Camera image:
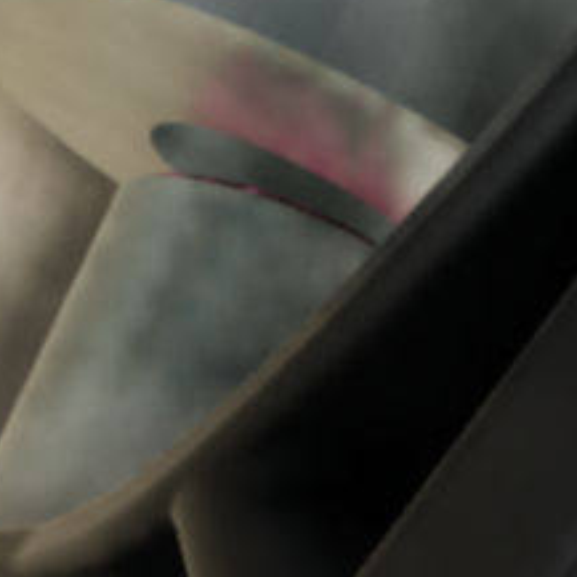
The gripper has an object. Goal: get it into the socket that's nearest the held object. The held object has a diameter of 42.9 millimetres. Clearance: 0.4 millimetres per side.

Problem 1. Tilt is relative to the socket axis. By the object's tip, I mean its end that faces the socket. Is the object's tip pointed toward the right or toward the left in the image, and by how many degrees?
Toward the left, 6.8°
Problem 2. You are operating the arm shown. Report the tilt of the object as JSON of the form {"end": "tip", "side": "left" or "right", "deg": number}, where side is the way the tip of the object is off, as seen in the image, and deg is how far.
{"end": "tip", "side": "left", "deg": 6.8}
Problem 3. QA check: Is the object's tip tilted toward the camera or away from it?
The tip is tilted 4.2° away from the camera.
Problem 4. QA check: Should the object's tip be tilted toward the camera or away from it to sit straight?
The tip should be tilted 4.2° toward the camera.
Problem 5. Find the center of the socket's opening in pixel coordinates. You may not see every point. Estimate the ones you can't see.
(293, 212)
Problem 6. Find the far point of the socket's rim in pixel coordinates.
(277, 242)
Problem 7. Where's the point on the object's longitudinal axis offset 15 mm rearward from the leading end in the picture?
(231, 360)
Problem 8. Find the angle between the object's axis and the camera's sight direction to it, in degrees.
74.7
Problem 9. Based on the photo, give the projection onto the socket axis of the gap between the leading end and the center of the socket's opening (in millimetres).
5.1
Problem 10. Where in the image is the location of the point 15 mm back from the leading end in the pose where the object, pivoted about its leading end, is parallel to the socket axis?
(217, 355)
